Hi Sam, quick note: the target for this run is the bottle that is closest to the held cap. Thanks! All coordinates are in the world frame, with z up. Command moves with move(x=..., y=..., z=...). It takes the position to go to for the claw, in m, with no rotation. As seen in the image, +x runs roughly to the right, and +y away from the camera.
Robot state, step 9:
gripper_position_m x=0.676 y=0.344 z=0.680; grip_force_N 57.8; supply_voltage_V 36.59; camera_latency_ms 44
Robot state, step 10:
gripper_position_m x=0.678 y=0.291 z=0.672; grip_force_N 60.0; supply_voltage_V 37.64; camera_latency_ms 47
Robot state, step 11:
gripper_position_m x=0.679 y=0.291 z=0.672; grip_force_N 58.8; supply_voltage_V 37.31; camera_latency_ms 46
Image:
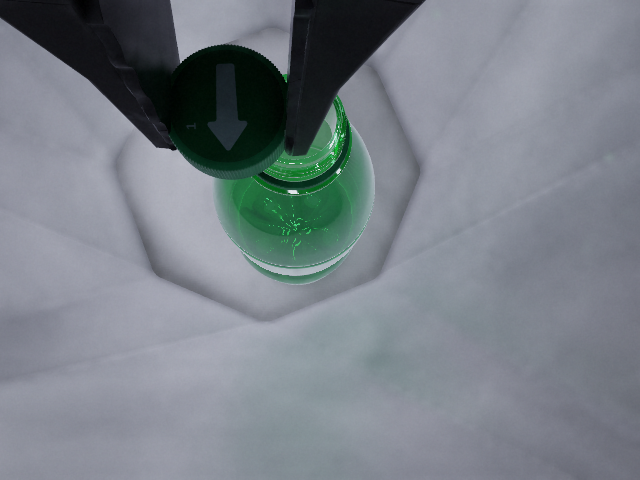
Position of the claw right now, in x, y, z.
x=0.679 y=0.291 z=0.672

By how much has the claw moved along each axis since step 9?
x=0.003 y=-0.053 z=-0.008

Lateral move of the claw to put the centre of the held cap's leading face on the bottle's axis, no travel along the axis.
move(x=0.694, y=0.292, z=0.672)
